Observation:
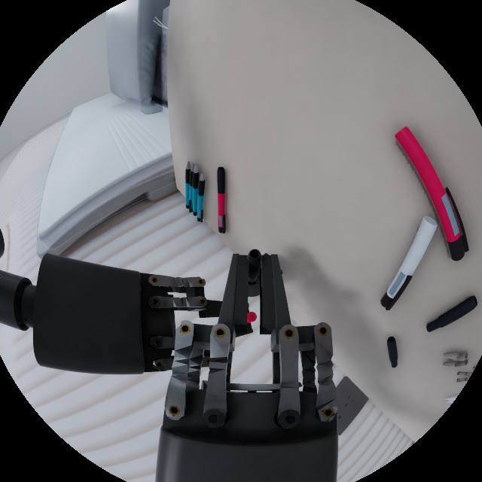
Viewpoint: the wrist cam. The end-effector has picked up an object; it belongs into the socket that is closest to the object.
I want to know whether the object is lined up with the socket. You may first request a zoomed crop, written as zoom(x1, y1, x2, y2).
zoom(190, 230, 290, 330)
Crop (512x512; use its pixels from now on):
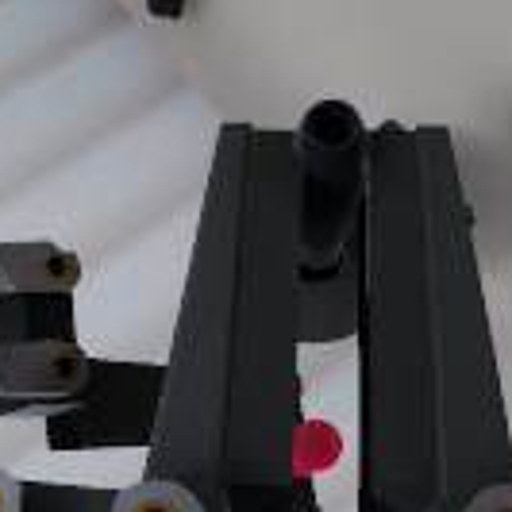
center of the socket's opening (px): (315, 249)
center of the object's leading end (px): (318, 249)
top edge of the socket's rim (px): (315, 216)
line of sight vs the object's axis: 20°
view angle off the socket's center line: 5°
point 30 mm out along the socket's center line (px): (320, 233)

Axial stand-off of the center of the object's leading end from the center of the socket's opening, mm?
Unclear from nearly end-on: about 0 to 11 mm. A look from the side would settle it.
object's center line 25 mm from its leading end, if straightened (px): (323, 236)
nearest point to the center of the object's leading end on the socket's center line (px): (316, 247)
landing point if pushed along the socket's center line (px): (317, 251)

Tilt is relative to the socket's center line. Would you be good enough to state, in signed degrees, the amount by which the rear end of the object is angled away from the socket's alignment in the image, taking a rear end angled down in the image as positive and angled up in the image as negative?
-15°
